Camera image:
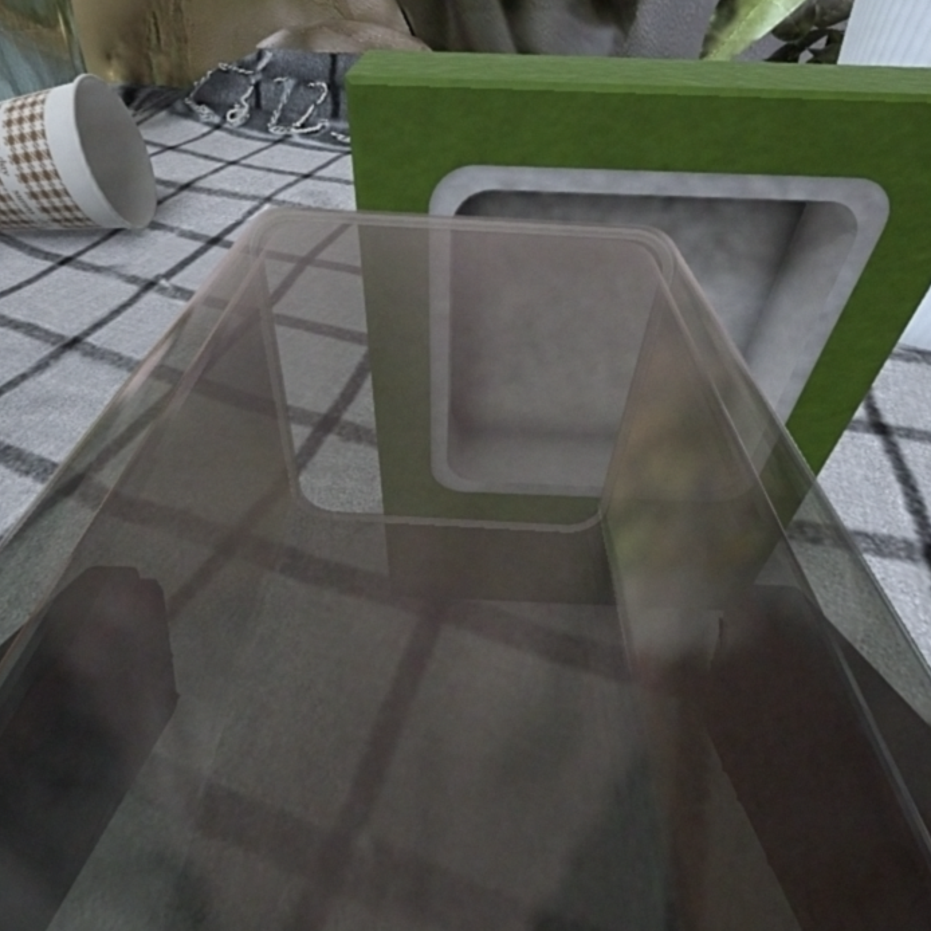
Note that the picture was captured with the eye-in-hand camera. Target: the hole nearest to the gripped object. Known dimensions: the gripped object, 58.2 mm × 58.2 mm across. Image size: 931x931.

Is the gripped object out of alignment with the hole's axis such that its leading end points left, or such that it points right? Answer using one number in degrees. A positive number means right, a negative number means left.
-1

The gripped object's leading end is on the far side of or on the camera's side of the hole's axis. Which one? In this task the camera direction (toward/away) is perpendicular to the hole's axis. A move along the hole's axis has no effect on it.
camera's side

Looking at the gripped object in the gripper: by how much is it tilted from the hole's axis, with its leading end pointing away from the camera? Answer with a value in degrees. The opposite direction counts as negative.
3

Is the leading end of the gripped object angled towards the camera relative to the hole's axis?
no

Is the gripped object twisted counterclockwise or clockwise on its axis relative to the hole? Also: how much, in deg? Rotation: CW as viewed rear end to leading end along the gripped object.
clockwise, 1°

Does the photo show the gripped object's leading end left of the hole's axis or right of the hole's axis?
left

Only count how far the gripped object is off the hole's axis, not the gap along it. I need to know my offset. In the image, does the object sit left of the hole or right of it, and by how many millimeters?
Left of it, 27 mm

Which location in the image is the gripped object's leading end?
x=454, y=398

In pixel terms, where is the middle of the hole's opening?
x=619, y=368

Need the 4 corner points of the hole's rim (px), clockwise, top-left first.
x=451, y=188, x=873, y=202, x=734, y=491, x=446, y=480

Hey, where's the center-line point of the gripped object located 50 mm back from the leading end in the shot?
x=437, y=712

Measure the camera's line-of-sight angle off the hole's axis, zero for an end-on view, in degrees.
37°

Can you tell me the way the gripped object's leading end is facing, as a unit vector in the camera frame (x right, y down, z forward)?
[0.03, -0.60, 0.80]

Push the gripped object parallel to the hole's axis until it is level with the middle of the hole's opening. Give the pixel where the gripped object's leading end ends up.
x=457, y=360

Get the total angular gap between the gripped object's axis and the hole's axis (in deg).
3°
